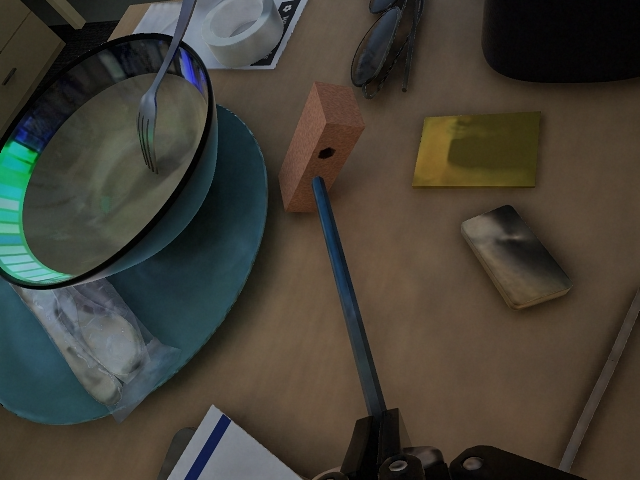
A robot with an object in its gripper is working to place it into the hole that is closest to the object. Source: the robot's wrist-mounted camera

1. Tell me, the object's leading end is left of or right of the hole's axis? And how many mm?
9.1 mm left

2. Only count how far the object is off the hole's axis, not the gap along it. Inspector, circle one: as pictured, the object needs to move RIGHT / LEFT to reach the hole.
Right

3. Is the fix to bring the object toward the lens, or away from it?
Toward the lens, 9.0 mm.

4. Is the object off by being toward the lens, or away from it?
Away from the lens, 9.0 mm.

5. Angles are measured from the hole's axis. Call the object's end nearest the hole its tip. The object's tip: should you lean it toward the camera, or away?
toward

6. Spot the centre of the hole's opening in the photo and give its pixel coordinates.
(326,153)

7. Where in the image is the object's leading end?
(316,179)

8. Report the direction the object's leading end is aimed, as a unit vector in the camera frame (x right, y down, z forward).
[-0.19, -0.82, 0.55]

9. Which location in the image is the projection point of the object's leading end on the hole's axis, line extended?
(330,165)

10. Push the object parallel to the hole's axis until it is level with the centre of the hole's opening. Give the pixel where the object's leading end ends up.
(313,167)
